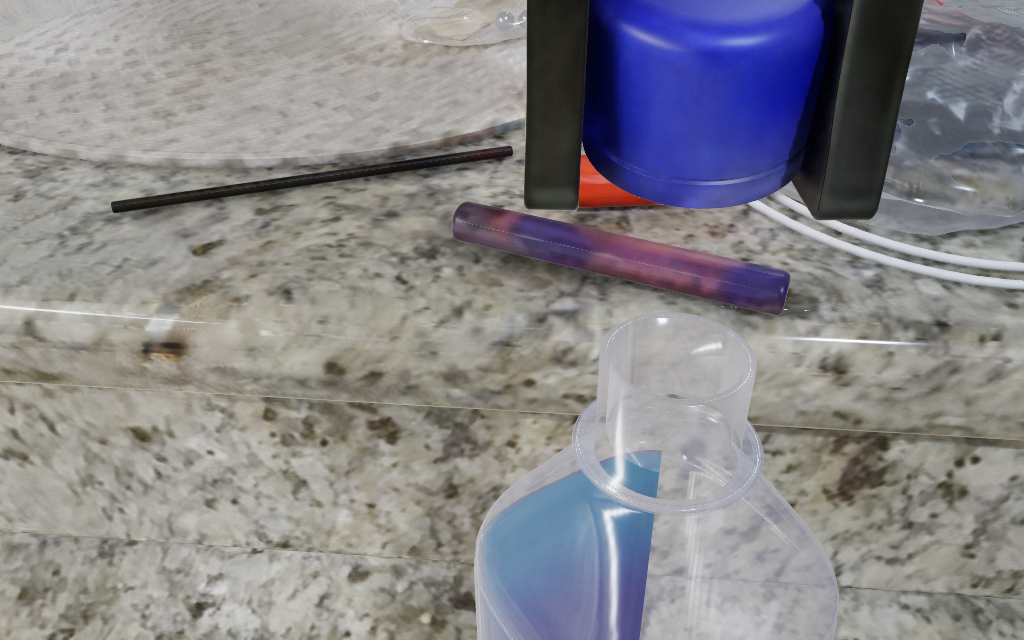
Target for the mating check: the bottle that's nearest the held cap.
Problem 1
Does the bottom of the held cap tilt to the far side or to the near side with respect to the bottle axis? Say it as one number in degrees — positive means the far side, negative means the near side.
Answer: +12
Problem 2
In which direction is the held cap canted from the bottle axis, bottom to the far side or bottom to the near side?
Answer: far side
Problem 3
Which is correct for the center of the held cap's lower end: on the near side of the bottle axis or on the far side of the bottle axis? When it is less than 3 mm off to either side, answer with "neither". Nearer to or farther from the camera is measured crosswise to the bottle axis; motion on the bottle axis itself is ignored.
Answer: neither
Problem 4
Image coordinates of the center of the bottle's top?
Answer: (677, 355)
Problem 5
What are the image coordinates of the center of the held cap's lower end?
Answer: (692, 139)
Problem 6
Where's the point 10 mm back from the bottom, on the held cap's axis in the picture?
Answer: (700, 75)
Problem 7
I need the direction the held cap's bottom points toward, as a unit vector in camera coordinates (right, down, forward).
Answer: [0.04, 0.68, 0.73]
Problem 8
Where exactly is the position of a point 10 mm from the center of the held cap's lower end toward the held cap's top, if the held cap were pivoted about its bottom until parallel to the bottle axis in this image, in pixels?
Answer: (700, 68)
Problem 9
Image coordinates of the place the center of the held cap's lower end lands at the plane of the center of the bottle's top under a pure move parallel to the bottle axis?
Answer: (666, 353)
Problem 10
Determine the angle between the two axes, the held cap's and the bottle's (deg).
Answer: 12°
